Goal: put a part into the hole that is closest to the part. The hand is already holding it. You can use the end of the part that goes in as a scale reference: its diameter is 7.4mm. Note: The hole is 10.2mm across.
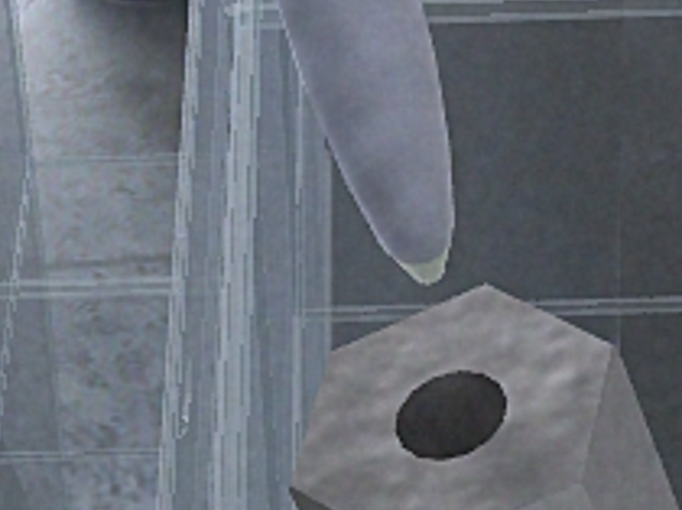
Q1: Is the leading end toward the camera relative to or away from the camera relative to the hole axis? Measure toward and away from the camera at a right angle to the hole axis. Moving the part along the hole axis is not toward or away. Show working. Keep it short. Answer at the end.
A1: Leading end at (428, 271), hole at (450, 415)
Gap along the axis ≈ 13.0 mm
Pushed straight in, it lands at (470, 370)
Its miss has a component of 33.6 px away from the camera
Scale that way ≈ 8.21 px/mm
Offset = 33.6 / 8.21 = 4.1 mm
So: away

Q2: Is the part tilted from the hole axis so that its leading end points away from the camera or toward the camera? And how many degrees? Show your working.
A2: Leading end at (428, 271)
30 mm back along its center line: (369, 68)
If it were straight, that would be at (320, 19)
The difference has a component of 56.5 px toward the camera
At about 8.08 px/mm, that's 56.5 / 8.08 = 7.0 mm
Its tail end leans asin(7.0 / 30) = 13° that way, so its leading end points away from the camera
So: 13° away

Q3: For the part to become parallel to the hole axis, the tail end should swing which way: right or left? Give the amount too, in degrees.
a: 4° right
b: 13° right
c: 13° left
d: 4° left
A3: d
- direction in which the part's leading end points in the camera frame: [0.20, 0.54, 0.82]
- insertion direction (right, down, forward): [0.32, 0.68, 0.66]
